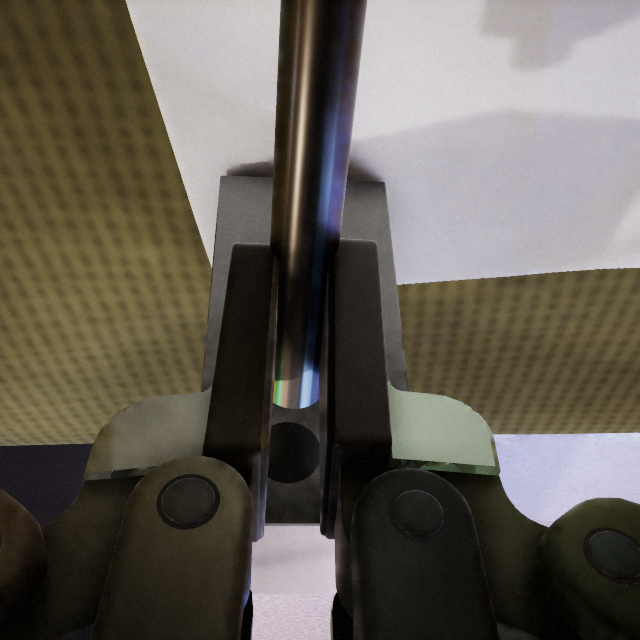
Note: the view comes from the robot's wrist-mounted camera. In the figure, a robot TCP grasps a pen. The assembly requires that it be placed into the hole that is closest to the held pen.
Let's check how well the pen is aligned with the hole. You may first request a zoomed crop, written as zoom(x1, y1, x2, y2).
zoom(80, 190, 440, 550)
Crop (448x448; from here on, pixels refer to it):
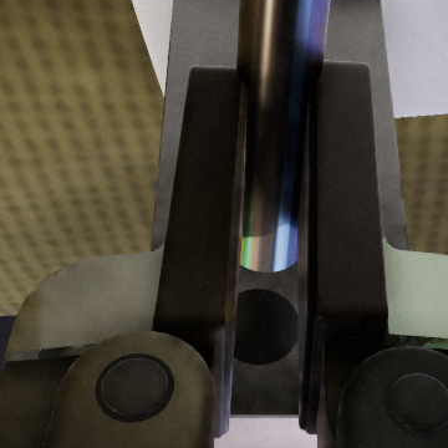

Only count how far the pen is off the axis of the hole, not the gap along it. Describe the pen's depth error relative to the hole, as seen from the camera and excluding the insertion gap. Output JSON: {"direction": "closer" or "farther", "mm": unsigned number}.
{"direction": "farther", "mm": 3.5}

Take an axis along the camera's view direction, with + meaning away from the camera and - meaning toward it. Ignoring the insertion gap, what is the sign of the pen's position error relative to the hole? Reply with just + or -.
+

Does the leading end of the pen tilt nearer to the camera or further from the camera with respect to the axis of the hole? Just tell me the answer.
nearer

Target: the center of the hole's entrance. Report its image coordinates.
[258, 325]

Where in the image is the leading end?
[264, 250]

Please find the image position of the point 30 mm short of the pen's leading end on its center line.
[280, 56]

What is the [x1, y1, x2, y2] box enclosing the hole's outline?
[216, 288, 299, 364]

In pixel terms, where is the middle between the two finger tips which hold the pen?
[273, 131]

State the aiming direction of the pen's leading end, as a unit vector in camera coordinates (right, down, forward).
[-0.08, 0.78, 0.62]

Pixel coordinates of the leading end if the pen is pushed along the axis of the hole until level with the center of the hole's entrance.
[260, 303]
